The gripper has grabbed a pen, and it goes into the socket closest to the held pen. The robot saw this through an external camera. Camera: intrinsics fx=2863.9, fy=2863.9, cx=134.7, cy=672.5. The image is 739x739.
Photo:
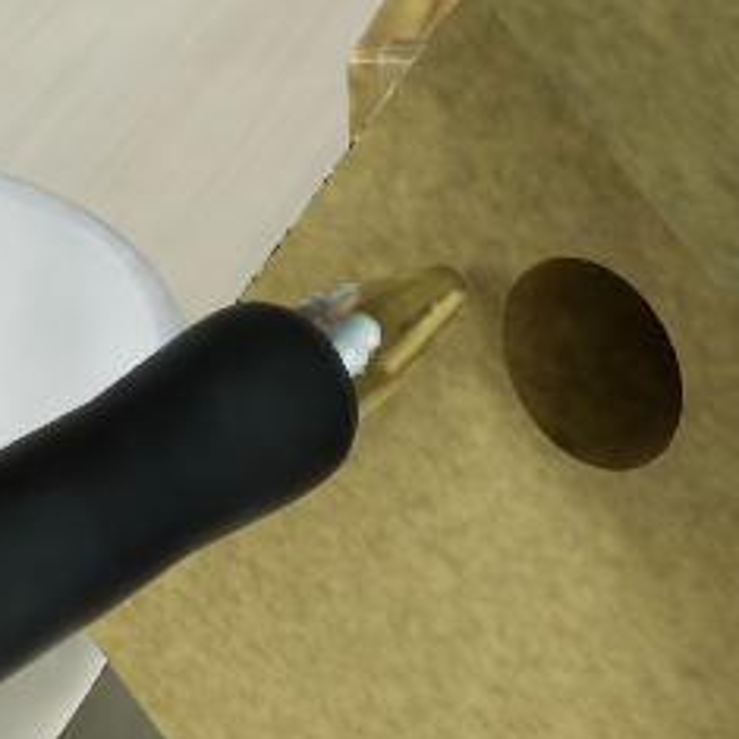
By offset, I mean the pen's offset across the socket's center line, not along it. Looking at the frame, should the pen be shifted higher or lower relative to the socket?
Lower
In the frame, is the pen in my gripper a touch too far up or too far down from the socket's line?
up
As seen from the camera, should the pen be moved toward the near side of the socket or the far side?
near
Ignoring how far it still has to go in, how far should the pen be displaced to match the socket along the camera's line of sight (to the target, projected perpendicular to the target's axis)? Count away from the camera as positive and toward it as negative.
-5.0 mm
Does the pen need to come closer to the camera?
Yes.
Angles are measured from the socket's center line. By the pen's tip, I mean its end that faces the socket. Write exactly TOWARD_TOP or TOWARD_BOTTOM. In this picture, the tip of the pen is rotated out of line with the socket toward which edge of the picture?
TOWARD_TOP
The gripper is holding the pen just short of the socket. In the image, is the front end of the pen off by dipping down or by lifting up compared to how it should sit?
up
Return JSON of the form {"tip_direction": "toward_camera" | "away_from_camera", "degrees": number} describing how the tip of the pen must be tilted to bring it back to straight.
{"tip_direction": "away_from_camera", "degrees": 3}
